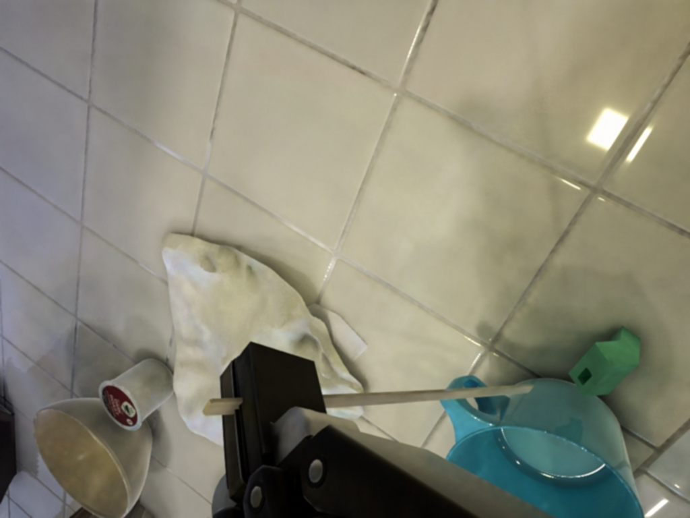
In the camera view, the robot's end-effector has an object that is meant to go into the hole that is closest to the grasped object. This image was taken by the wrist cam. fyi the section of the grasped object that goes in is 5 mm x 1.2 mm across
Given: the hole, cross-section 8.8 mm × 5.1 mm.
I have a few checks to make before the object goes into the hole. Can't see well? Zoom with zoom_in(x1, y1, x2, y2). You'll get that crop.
zoom_in(450, 300, 610, 460)
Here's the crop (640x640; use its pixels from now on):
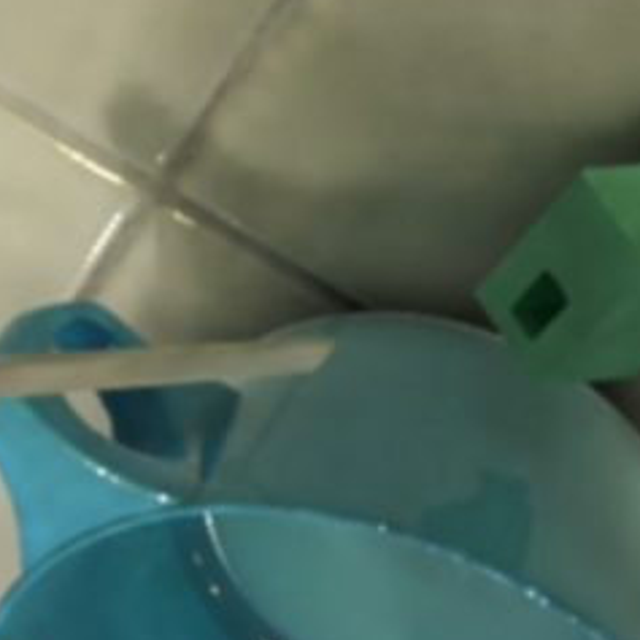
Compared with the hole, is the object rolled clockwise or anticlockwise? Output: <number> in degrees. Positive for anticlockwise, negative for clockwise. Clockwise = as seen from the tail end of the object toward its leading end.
9
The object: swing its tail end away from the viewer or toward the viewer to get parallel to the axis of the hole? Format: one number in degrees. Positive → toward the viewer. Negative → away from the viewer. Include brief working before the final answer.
If it were straight, the object would be seen about 50° from end-on
It's seen about 24° from end-on
Its tail end leans 50 - 24 = 26° toward the viewer, so its leading end points away from the viewer
Answer: -26
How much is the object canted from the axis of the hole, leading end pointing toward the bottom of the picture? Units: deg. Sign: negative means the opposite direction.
1
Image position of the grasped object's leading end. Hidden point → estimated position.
[321, 354]
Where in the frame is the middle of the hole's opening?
[539, 305]
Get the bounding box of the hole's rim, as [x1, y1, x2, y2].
[508, 267, 570, 343]
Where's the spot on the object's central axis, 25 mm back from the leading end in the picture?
[223, 359]
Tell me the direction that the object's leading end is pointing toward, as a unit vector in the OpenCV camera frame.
[0.67, 0.15, 0.73]
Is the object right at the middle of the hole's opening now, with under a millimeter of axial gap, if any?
No
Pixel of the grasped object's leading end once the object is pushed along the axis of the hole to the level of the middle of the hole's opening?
[543, 329]
